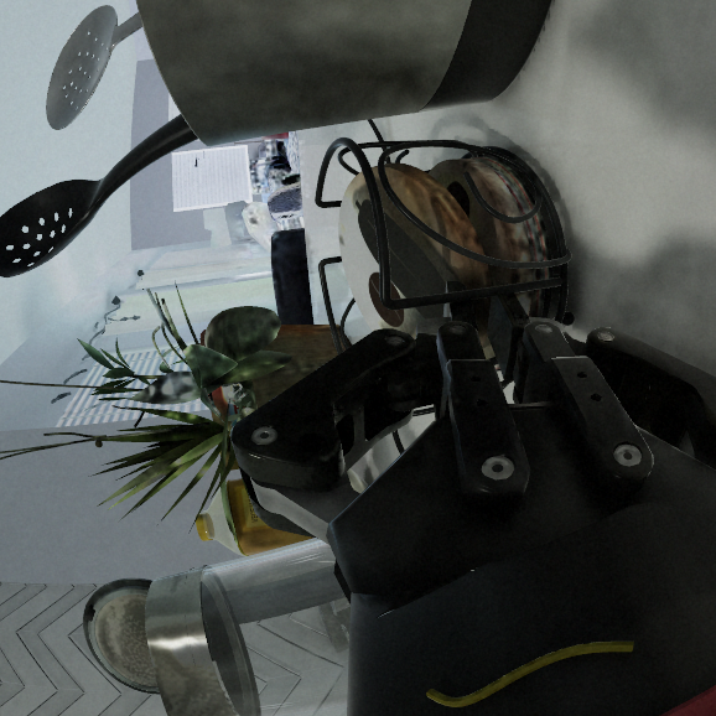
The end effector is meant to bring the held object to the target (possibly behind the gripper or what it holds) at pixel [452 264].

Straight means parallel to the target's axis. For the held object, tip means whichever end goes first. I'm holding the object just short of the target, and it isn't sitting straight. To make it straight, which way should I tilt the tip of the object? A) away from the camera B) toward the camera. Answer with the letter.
B

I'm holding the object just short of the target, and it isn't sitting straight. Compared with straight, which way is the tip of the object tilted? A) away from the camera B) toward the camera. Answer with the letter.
A

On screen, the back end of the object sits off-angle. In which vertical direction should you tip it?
Up

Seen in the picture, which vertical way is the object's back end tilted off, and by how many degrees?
Down, 12°

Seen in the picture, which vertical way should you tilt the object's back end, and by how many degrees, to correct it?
Up, 12°
